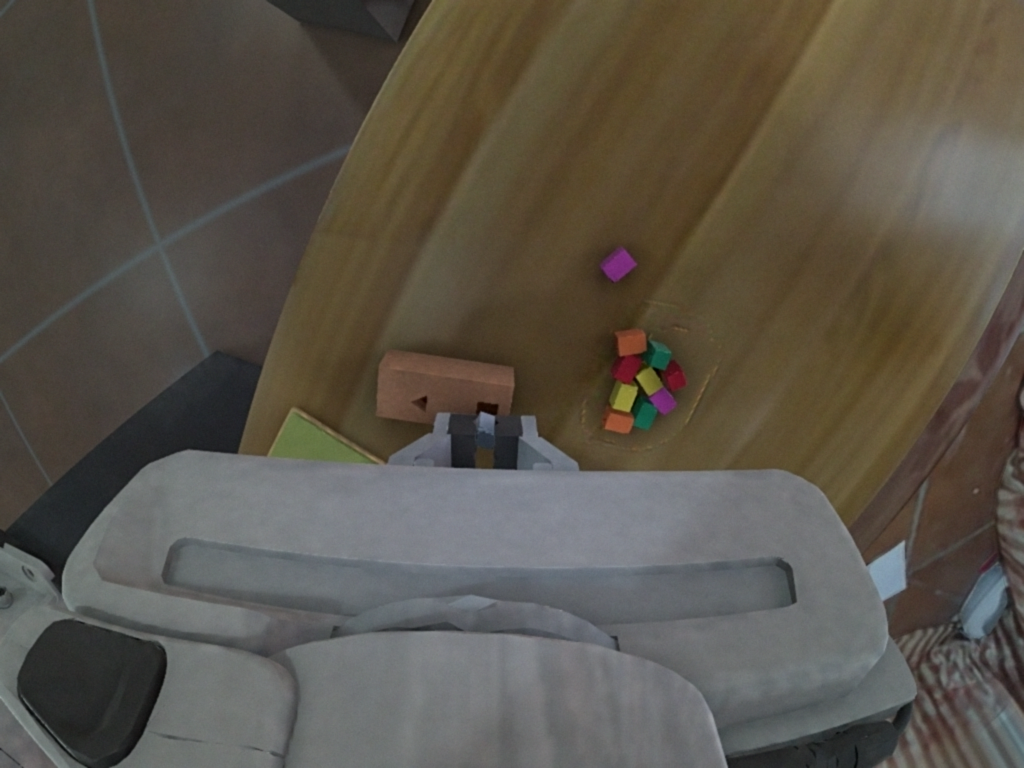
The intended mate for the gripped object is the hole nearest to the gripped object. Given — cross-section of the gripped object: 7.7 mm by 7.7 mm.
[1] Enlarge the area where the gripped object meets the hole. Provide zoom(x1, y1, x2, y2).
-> zoom(440, 370, 540, 470)
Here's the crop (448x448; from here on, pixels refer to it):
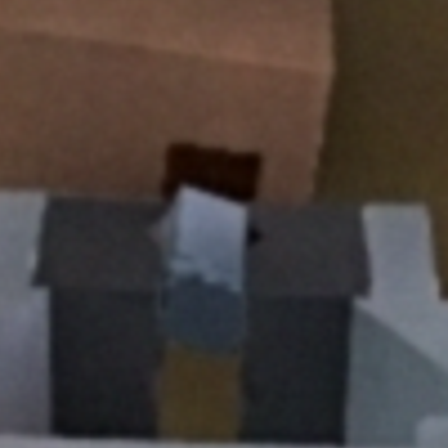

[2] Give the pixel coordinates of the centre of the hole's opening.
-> (211, 192)

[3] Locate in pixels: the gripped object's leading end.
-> (208, 233)

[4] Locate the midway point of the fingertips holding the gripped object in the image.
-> (205, 266)

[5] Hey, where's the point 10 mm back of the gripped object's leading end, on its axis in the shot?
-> (205, 306)

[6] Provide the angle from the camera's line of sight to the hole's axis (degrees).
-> 26.8°

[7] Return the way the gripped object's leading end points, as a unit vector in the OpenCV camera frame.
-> [-0.01, -0.53, 0.85]

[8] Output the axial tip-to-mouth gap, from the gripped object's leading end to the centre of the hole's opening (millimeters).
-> 3.0 mm

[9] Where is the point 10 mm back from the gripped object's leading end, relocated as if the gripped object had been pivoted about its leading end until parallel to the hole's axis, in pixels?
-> (205, 291)

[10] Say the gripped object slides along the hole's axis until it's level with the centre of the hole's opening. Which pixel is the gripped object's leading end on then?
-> (209, 216)

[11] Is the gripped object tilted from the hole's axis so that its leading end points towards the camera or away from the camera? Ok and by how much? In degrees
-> Towards, 8.4°

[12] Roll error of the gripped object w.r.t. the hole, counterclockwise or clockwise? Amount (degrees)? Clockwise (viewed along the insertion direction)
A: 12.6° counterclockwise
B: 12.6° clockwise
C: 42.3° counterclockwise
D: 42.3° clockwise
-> B

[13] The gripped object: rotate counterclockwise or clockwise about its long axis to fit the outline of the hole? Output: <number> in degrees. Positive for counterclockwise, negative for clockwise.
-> 12.6

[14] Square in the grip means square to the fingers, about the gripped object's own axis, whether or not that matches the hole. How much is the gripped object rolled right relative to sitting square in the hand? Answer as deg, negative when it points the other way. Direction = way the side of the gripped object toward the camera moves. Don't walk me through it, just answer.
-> 19.5

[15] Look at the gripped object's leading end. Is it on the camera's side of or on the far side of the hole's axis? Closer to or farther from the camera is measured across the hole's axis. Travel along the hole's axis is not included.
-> Far side

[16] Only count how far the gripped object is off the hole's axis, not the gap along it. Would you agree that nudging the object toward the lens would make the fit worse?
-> No
